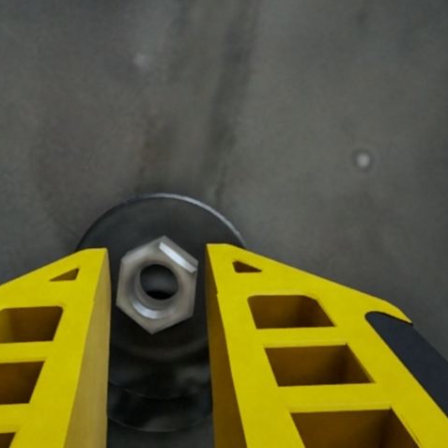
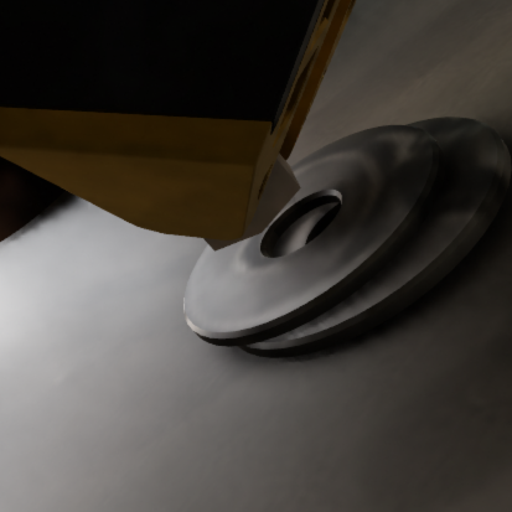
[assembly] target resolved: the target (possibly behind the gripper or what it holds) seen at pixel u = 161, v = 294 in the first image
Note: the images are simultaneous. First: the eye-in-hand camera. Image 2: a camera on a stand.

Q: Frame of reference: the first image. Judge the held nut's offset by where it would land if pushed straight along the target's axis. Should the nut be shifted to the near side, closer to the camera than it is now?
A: No

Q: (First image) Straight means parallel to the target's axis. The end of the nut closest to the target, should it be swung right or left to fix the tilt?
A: It should be swung left.

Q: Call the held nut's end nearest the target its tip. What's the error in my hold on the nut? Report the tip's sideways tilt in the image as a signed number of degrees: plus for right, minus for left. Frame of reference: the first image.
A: 2°

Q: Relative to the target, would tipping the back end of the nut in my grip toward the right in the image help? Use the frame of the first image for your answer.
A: Yes
